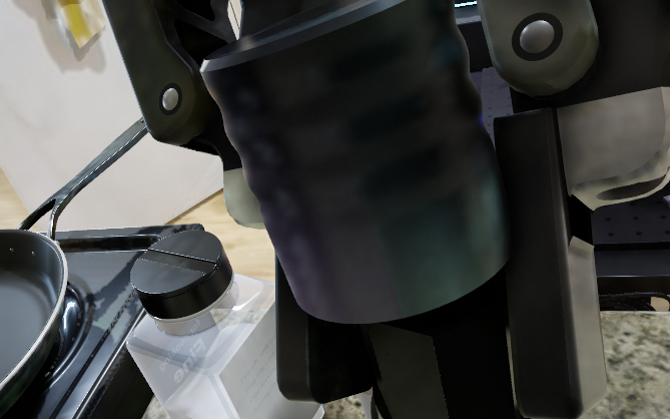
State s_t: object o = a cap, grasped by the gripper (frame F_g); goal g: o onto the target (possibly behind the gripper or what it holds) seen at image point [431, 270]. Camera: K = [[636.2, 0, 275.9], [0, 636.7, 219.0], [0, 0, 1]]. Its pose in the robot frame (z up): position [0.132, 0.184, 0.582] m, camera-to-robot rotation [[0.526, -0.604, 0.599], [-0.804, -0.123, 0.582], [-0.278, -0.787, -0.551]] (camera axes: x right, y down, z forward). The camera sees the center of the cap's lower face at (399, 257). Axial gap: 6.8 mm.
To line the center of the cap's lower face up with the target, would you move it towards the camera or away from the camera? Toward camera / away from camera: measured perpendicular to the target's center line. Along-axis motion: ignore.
away
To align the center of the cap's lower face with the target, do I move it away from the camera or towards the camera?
away
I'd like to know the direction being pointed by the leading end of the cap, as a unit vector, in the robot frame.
[-0.14, -0.20, -0.97]
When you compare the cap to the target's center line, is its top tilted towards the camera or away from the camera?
away
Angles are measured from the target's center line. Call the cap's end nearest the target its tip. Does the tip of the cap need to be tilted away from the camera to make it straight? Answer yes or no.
yes
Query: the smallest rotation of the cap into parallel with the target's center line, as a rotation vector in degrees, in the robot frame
[11, -8, 0]
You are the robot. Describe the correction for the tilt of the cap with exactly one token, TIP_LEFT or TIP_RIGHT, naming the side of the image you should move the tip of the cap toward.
TIP_LEFT
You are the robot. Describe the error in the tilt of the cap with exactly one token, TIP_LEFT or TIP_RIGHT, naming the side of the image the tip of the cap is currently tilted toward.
TIP_RIGHT
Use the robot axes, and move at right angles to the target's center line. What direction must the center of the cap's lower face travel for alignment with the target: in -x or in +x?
+x
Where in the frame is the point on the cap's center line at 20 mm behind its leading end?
(353, 122)
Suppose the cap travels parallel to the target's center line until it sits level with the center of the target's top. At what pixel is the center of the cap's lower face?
(407, 292)
